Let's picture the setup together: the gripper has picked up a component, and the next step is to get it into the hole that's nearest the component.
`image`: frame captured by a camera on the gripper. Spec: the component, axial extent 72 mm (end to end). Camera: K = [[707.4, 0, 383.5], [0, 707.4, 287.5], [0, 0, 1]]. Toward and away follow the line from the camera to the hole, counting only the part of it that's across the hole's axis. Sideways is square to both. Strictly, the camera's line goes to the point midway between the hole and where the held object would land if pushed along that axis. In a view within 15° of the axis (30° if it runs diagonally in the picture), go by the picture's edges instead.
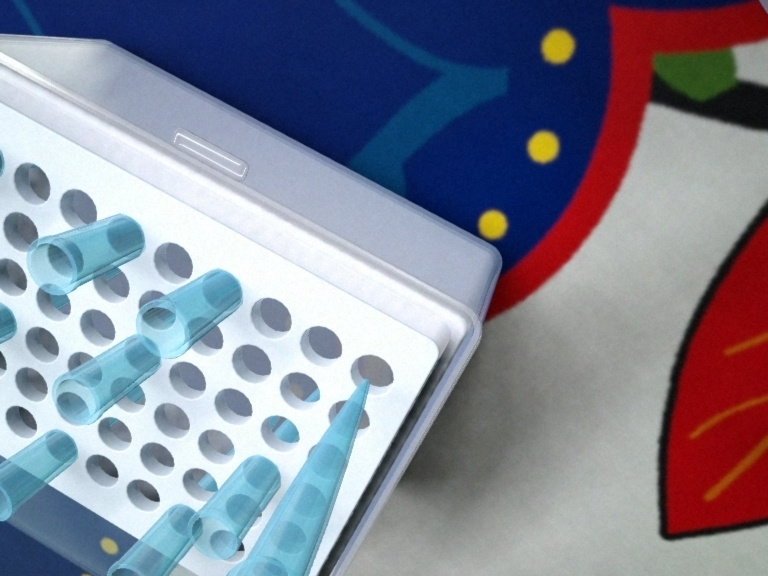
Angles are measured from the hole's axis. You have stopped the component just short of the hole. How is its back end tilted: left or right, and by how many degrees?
Right, 4°
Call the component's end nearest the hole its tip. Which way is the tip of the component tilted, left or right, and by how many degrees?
Left, 4 degrees
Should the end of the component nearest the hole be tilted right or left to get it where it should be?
right
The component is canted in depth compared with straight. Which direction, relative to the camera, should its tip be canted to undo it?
Toward the camera
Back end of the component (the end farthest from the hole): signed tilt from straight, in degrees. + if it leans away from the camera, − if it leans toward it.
-4°
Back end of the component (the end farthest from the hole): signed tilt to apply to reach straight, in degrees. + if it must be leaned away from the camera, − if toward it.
4°
